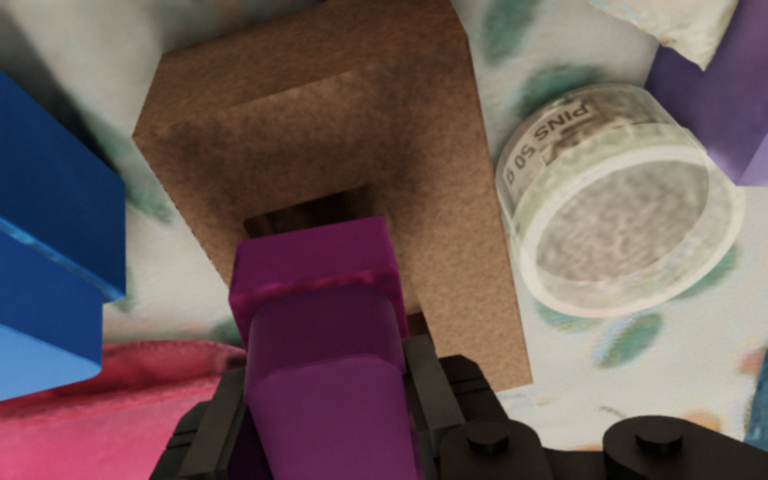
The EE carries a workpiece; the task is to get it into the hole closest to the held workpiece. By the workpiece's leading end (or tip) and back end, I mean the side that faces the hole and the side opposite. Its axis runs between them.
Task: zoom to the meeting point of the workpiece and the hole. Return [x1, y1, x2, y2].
[80, 10, 550, 480]
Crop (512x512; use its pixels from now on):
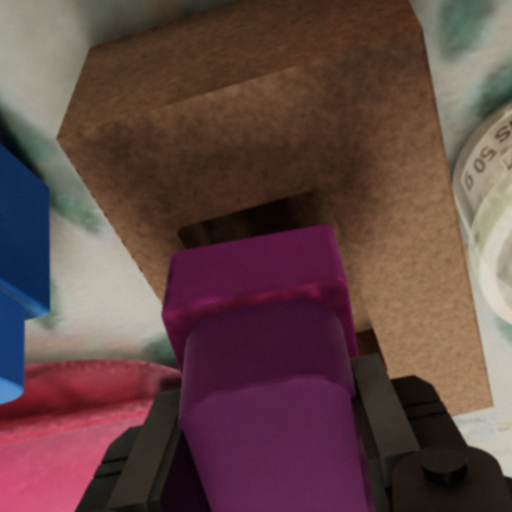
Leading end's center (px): [280, 363]
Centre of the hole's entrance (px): [294, 309]
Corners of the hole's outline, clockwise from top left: [174, 229], [323, 186], [389, 373], [272, 403]
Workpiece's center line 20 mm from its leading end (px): [286, 432]
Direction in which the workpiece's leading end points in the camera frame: [-0.12, -0.51, 0.85]
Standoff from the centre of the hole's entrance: 17.6 mm
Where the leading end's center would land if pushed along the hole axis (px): [276, 304]
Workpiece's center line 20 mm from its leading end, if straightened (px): [285, 445]
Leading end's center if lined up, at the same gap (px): [300, 368]
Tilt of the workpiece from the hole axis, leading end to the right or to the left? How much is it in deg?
1° left
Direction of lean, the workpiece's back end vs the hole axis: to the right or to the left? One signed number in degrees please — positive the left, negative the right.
-1
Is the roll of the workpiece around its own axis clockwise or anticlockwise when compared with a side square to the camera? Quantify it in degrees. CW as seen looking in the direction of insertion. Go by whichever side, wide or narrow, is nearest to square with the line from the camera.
6° anticlockwise
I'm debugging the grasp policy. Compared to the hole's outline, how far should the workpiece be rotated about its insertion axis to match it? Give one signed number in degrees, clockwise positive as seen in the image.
-8°
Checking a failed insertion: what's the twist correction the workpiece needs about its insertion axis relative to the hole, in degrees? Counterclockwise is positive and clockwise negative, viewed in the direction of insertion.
8°
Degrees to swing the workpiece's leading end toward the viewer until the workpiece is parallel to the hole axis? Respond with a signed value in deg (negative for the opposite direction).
10
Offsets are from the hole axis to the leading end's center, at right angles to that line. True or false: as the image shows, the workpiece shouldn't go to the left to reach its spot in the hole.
True
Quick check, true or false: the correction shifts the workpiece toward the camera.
False
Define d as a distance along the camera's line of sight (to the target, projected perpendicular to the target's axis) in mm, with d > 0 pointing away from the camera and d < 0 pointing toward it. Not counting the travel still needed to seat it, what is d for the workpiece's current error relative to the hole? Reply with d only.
-2.3
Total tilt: 10°
